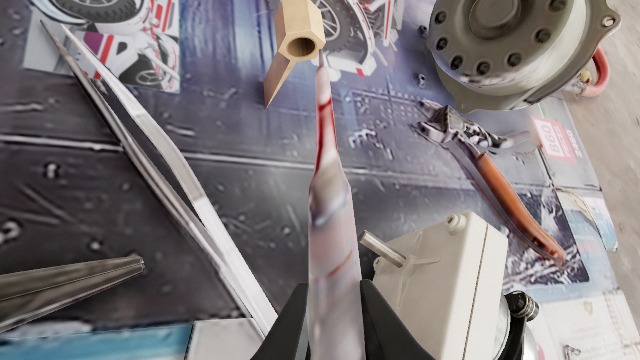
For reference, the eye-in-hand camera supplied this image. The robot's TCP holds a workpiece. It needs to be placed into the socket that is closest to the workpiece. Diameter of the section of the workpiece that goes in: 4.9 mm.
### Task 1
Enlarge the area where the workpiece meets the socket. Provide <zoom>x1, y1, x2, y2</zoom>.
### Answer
<zoom>250, 10, 370, 130</zoom>
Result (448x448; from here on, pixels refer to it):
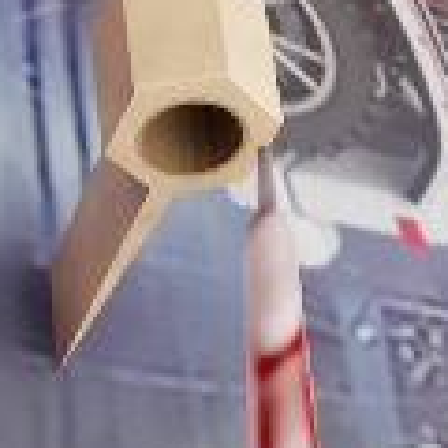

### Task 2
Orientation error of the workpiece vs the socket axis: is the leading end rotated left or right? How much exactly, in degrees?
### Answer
right, 3.9°

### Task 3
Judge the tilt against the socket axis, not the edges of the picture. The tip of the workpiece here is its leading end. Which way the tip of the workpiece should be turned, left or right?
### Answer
It should be turned to the left.

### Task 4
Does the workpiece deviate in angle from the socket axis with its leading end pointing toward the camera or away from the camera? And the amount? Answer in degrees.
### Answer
away, 4.4°

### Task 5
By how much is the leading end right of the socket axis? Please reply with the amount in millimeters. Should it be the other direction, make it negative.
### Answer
7.1

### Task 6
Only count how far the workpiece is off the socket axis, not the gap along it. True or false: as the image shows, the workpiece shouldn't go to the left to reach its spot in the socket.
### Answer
False

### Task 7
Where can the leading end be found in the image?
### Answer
(263, 148)

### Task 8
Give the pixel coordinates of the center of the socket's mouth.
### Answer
(192, 139)

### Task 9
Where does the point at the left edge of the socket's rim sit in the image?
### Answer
(141, 146)

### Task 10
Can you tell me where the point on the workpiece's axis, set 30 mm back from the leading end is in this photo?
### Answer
(279, 391)

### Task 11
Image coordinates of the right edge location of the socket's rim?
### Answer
(243, 131)

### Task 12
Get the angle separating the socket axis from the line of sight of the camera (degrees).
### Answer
49.6°

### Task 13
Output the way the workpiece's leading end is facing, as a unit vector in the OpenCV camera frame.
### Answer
[-0.05, -0.90, 0.43]

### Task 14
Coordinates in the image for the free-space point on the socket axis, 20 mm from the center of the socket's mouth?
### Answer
(214, 302)

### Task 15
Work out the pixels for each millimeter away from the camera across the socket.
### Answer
6.7

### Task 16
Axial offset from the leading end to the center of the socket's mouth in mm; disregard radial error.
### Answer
2.2 mm

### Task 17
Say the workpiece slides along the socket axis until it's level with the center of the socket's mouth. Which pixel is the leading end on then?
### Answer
(261, 131)

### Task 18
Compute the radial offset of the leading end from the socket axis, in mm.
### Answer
7.1 mm
